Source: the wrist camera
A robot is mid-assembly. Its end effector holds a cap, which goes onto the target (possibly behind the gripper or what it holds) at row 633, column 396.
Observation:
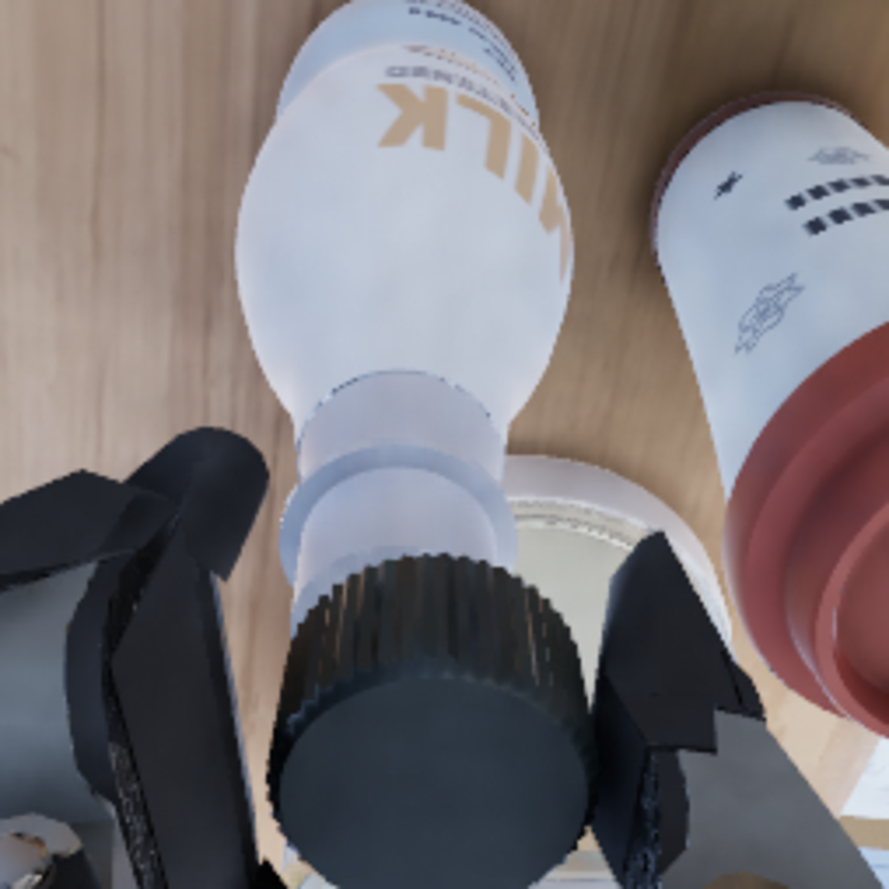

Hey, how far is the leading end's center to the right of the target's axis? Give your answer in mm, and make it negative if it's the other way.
+4
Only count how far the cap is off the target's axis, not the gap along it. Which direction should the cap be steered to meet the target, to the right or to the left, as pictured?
It should be steered to the left.
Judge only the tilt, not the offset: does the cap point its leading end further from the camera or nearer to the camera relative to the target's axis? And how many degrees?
further, 6 degrees
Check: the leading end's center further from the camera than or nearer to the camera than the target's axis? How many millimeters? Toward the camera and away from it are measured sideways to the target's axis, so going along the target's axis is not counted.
nearer, 8 mm
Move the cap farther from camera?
Yes
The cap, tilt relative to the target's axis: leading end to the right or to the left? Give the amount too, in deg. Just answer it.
right, 1 degree
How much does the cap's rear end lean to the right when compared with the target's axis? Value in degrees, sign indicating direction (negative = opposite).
-1
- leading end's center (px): [433, 680]
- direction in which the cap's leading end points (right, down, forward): [0.00, -0.53, 0.85]
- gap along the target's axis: 18 mm
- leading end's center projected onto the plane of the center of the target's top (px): [431, 580]
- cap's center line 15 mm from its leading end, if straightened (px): [435, 783]
